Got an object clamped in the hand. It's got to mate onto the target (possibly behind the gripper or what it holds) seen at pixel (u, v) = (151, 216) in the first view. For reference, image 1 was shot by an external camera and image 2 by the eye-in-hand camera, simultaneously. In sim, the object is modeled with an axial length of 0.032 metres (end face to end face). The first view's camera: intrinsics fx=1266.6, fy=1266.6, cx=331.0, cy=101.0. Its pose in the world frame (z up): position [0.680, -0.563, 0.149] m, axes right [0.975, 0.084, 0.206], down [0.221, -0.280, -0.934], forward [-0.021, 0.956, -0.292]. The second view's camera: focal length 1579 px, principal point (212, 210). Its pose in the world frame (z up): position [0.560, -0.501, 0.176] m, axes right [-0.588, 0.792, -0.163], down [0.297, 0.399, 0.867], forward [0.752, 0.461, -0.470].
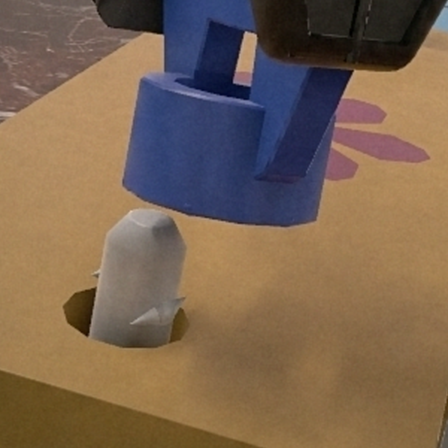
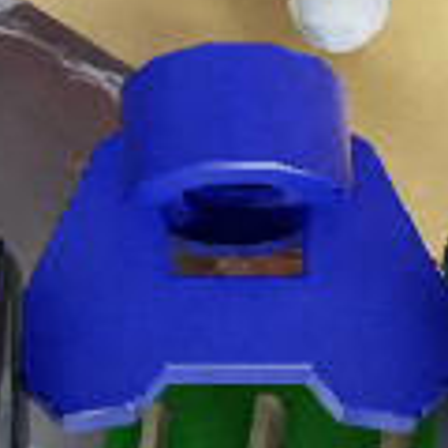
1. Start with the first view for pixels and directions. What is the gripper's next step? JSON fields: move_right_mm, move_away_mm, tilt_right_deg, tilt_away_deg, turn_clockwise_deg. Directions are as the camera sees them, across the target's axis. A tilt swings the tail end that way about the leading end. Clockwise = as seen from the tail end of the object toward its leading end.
{"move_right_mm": -7.2, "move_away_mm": 5.8, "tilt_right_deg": 1, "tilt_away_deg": -11, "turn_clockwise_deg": 0}
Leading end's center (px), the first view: (220, 202)
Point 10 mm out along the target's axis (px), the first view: (166, 135)
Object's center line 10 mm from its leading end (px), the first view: (236, 112)
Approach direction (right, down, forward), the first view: [-0.21, 0.93, 0.29]
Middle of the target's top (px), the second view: (333, 37)
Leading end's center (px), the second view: (232, 94)
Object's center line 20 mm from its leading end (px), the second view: (236, 295)
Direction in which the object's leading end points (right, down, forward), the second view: [-0.01, -0.92, 0.40]
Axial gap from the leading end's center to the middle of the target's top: 6 mm
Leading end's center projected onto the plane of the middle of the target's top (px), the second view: (242, 45)
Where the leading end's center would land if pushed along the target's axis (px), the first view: (211, 249)
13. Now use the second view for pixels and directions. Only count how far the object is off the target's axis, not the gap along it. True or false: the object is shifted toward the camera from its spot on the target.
False
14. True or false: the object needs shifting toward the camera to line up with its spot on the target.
True
